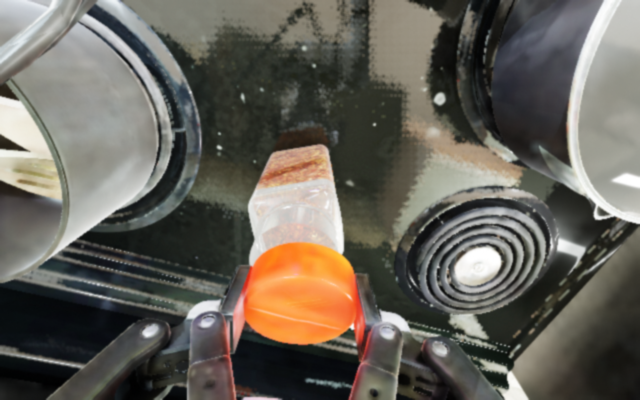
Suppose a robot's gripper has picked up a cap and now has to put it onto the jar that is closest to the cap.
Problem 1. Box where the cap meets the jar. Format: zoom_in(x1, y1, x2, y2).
zoom_in(190, 190, 360, 360)
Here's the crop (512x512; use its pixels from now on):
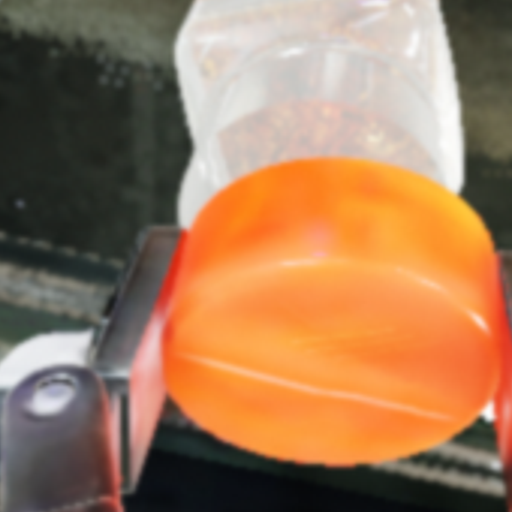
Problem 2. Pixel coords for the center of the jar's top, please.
(315, 218)
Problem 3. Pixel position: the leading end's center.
(339, 267)
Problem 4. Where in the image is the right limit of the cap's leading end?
(493, 278)
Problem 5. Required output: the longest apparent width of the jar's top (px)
272
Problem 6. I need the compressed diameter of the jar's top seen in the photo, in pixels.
220
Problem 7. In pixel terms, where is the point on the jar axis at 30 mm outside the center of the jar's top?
(303, 339)
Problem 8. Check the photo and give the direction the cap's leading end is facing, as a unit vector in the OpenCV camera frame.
[0.01, -0.58, 0.82]
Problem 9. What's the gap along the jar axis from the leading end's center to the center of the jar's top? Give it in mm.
8 mm
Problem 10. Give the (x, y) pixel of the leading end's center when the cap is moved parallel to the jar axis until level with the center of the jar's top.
(341, 239)
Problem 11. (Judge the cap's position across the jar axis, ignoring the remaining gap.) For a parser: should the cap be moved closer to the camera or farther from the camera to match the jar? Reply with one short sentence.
It should be moved closer to the camera.
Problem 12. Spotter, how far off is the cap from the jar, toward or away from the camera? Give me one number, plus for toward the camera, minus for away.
-4 mm
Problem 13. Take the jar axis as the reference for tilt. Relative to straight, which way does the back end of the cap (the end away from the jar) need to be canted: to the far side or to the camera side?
Camera side
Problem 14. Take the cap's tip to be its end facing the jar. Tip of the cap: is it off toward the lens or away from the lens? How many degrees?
Toward the lens, 11°
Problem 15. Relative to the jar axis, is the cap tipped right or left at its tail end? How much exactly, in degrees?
1° left
